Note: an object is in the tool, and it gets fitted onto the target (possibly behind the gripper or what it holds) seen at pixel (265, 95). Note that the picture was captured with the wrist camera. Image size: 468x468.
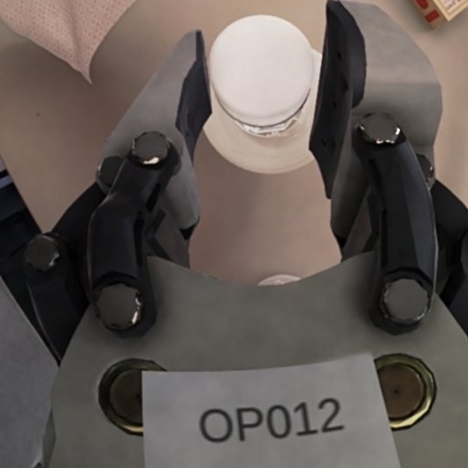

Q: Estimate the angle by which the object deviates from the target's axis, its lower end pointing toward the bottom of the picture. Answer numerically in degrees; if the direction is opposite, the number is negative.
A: 8
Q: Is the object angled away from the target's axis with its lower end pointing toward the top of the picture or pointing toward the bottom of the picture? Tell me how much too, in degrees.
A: 8° down
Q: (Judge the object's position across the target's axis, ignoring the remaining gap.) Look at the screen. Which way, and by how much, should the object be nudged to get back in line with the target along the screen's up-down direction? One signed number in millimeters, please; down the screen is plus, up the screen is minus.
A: +5.2 mm
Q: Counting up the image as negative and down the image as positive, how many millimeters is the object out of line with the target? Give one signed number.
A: -5.2 mm
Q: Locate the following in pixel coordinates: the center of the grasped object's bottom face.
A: [261, 79]
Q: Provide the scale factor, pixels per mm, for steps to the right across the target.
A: 2.9
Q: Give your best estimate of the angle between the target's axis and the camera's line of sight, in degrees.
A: 3
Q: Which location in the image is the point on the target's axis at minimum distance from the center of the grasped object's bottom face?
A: [264, 95]
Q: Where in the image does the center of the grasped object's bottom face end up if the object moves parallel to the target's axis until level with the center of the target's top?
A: [262, 80]
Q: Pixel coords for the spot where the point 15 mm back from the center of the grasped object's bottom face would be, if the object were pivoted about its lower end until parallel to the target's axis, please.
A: [260, 75]
